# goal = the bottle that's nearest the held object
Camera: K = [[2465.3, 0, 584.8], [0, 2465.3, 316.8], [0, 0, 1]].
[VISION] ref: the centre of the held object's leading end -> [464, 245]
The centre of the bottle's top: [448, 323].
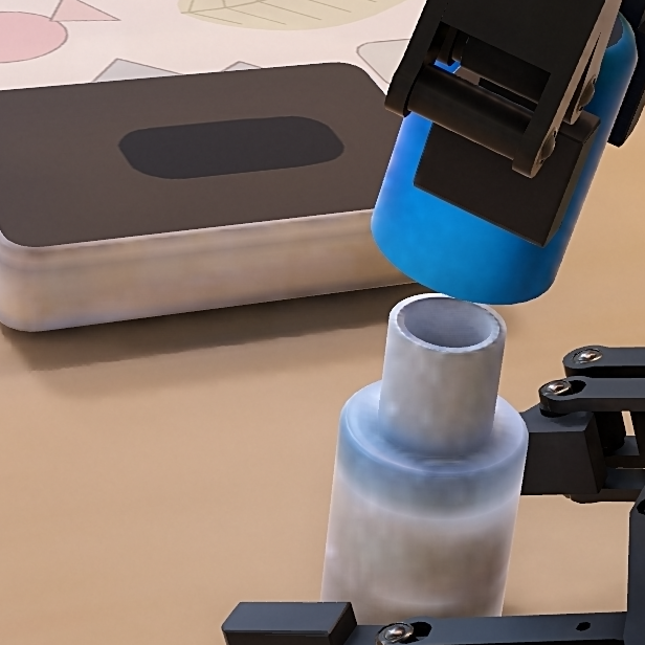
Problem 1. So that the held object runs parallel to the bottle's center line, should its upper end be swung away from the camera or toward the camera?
away
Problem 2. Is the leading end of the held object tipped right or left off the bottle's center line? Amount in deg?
left, 10°
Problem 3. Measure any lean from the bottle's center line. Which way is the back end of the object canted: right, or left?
It's canted right.
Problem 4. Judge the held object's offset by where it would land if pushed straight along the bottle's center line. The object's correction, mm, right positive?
-1 mm
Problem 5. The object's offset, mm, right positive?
1 mm
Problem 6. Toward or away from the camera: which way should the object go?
Toward the camera
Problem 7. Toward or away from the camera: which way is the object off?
Away from the camera
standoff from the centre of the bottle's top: 10 mm
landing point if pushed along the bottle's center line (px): [455, 311]
